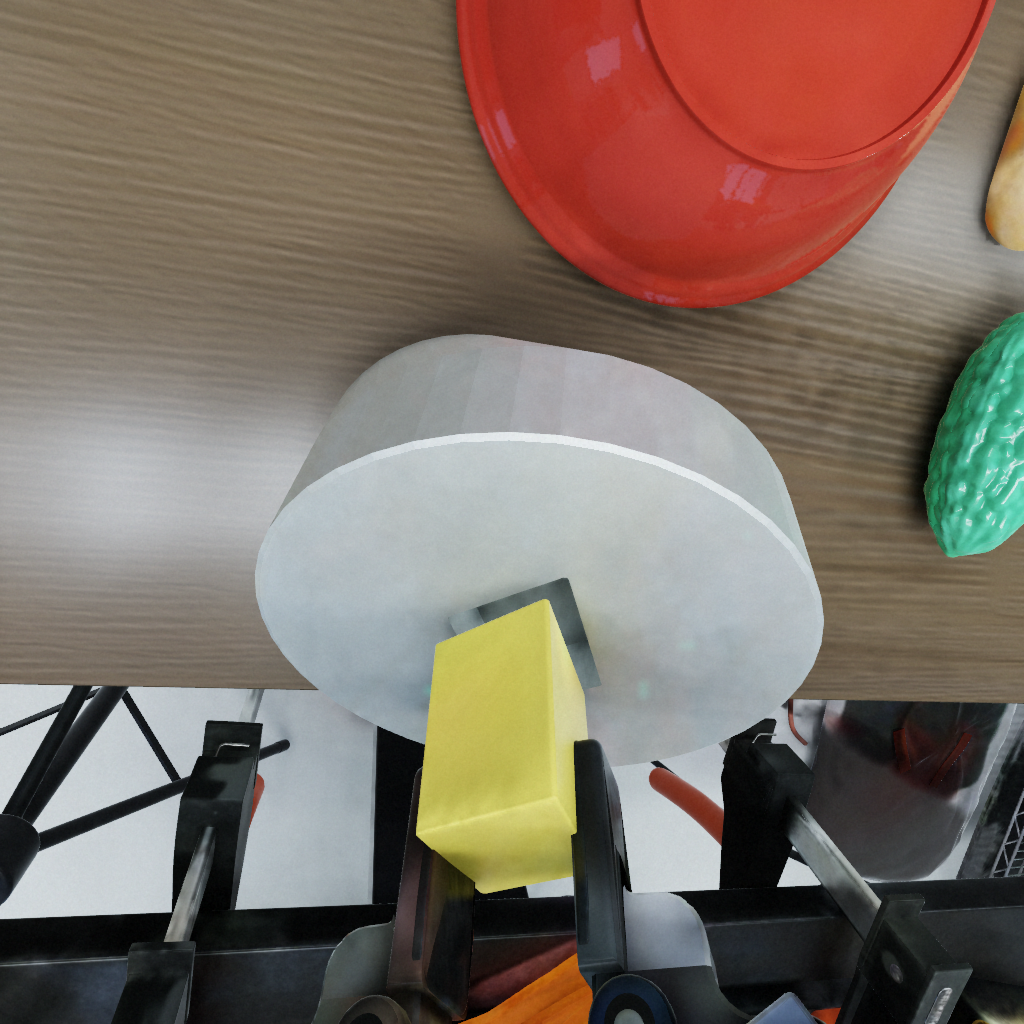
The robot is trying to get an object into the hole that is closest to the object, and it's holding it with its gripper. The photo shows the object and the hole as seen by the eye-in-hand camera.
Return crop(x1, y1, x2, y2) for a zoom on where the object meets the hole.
crop(270, 504, 790, 1024)
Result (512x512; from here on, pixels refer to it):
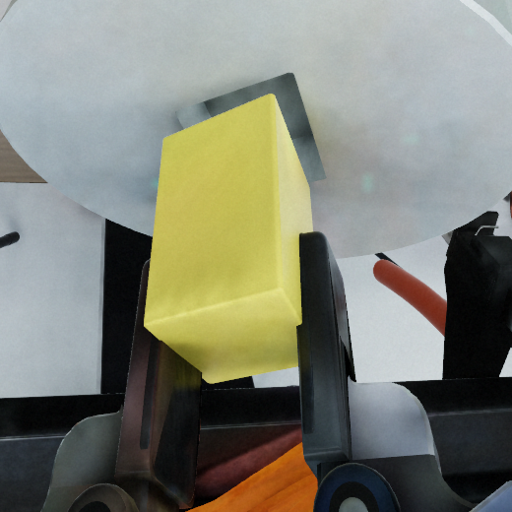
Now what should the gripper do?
Tilt the object's rear end 6° left, pivoting on its leading end. Shift the object 2.7 mm right. Then guide it straight in.
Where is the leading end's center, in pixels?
[239, 163]
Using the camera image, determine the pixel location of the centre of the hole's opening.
[253, 146]
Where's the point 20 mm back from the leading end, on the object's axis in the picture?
[240, 249]
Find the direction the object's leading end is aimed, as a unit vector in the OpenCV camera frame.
[-0.01, -0.71, 0.71]
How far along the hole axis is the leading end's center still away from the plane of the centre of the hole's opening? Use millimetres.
4.6 mm
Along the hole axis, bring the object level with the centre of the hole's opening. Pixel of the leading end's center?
[241, 146]
